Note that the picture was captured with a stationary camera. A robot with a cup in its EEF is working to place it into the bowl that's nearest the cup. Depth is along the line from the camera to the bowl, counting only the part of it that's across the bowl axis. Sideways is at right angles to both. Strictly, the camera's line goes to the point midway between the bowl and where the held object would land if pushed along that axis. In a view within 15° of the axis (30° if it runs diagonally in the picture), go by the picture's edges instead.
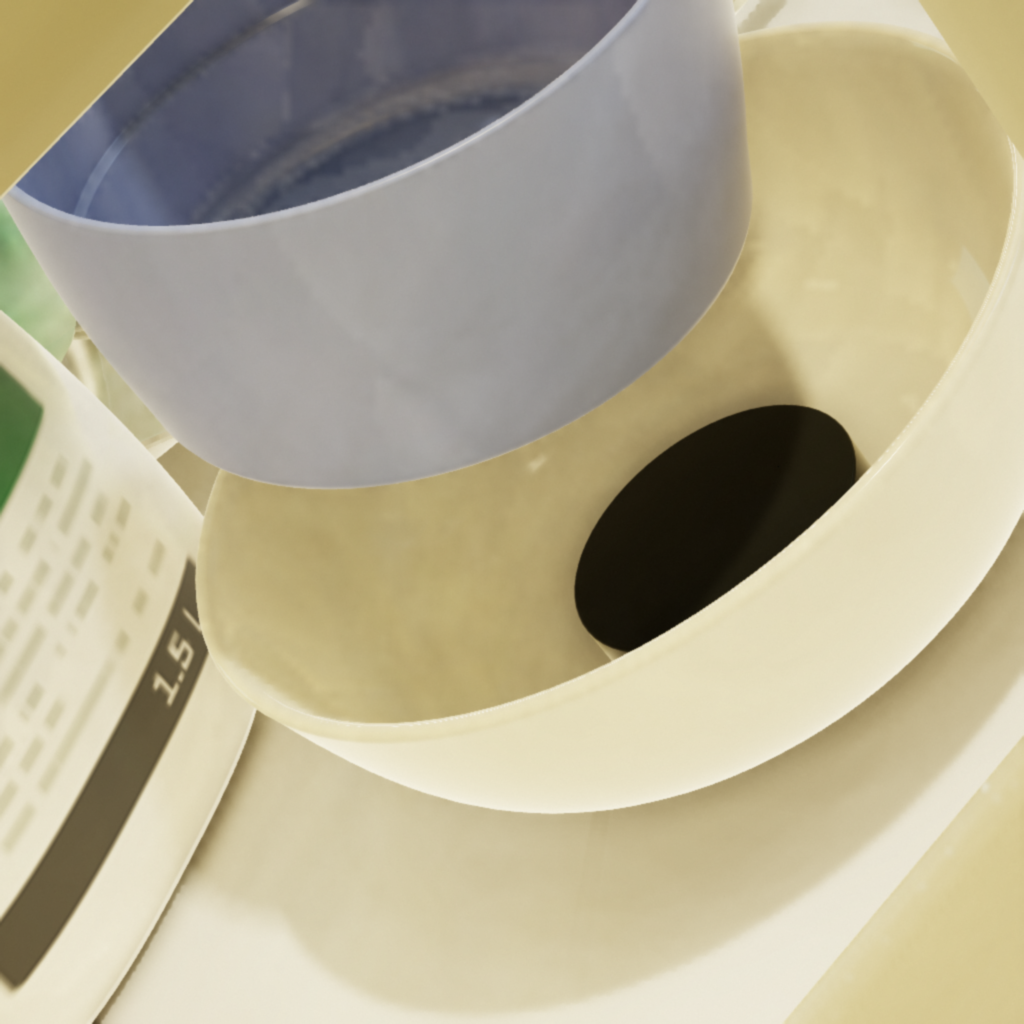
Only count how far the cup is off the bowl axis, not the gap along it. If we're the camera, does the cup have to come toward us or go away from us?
toward us

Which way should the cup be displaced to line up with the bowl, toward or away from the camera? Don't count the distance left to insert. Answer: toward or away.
toward

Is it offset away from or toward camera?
Away

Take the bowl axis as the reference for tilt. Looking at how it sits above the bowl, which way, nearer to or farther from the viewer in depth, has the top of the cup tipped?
Toward the viewer

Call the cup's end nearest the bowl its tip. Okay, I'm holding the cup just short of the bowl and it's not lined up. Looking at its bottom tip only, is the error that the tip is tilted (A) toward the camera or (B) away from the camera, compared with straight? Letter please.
B

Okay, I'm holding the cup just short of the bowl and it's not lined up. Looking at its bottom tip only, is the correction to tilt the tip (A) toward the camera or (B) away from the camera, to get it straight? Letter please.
A

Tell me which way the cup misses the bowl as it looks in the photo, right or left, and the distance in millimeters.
Left, 8.7 millimeters

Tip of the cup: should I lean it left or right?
Right.
